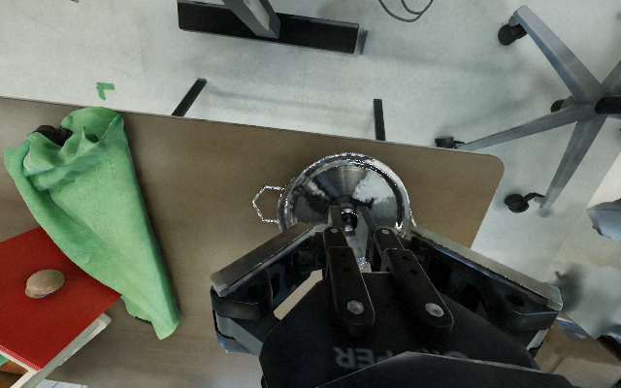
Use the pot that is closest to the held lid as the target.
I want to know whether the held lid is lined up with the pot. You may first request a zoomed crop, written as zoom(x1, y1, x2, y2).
zoom(240, 70, 490, 320)
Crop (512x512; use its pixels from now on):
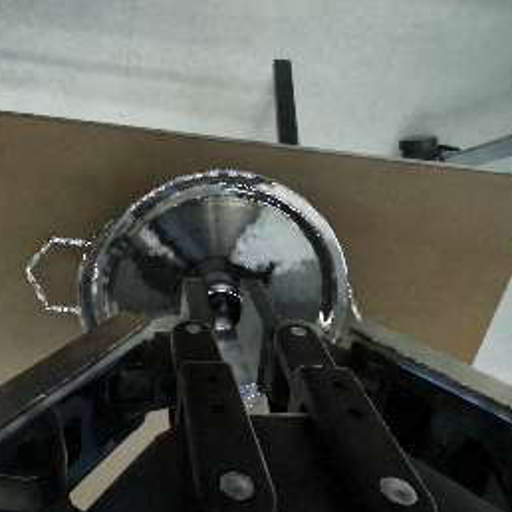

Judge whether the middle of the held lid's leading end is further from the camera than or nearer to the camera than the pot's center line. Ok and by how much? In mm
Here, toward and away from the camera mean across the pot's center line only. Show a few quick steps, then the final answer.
Leading end at [217, 297], pot at [192, 303]
Gap along the axis ≈ 10.0 mm
Pushed straight on, it lands at [215, 286]
Its miss has a component of 14.4 px nearer to the camera
Scale that way ≈ 2.15 px/mm
Offset = 14.4 / 2.15 = 6.7 mm
Final answer: Nearer, 6.7 mm

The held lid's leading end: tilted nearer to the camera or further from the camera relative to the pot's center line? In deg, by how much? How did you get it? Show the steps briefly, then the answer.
If it were straight, the held lid would be seen about 27° from end-on
It's seen about 20° from end-on
Its back end leans 27 - 20 = 7° nearer to the camera, so its leading end points further from the camera
Final answer: Further, 7°

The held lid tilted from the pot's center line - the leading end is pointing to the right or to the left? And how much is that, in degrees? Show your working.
Leading end at [217, 297]
10 mm back along its center line: [220, 306]
If it were straight, that would be at [219, 309]
The difference has a component of 0.8 px to the right
At about 2.71 px/mm, that's 0.8 / 2.71 = 0.3 mm
Its back end leans asin(0.3 / 10) = 2° that way, so its leading end points to the left
Final answer: Left, 2°
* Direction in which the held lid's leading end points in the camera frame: [0.06, -0.25, 0.97]
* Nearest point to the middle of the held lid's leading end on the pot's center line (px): [193, 314]
